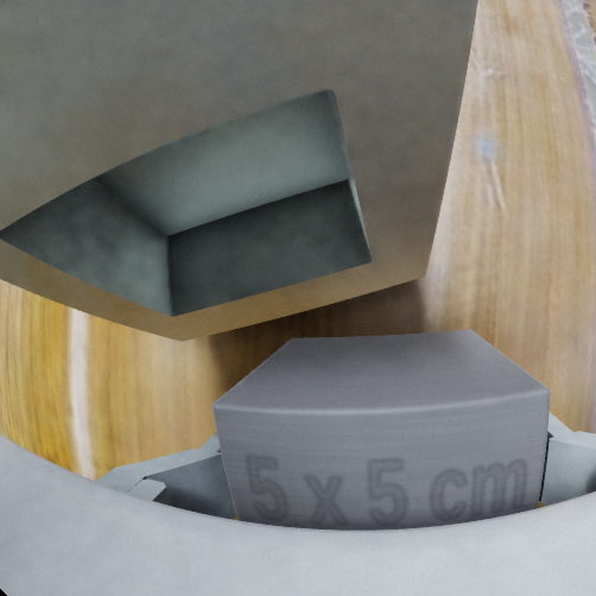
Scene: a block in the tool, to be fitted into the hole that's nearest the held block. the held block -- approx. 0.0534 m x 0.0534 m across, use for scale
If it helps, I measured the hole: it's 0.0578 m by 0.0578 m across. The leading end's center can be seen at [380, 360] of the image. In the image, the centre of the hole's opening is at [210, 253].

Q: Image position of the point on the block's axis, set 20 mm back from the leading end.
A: [385, 440]
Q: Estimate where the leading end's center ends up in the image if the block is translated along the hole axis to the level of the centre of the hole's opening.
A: [352, 259]
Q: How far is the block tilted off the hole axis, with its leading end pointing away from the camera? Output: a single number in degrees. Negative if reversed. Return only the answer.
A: -22
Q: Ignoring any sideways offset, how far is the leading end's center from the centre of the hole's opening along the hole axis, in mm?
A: 24.2 mm
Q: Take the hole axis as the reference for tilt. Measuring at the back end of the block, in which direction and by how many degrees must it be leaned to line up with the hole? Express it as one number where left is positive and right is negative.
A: -9°
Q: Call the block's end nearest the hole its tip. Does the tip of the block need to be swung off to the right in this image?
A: No.
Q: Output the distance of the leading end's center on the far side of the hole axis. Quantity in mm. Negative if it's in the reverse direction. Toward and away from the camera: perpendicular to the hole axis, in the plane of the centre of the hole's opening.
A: 17.3
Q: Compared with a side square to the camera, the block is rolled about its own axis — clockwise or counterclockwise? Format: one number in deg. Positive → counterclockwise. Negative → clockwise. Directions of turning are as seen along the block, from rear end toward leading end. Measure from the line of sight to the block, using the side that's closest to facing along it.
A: 1
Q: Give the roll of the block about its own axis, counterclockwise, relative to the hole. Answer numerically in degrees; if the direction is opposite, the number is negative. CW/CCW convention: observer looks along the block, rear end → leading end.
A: 1
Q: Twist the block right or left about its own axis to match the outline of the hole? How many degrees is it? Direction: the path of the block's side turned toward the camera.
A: 1 deg right
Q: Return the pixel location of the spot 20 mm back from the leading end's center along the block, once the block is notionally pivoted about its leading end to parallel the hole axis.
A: [407, 446]
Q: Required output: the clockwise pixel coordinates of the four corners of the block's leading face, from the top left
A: [209, 403], [291, 337], [472, 328], [552, 388]
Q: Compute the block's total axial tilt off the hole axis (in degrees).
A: 23
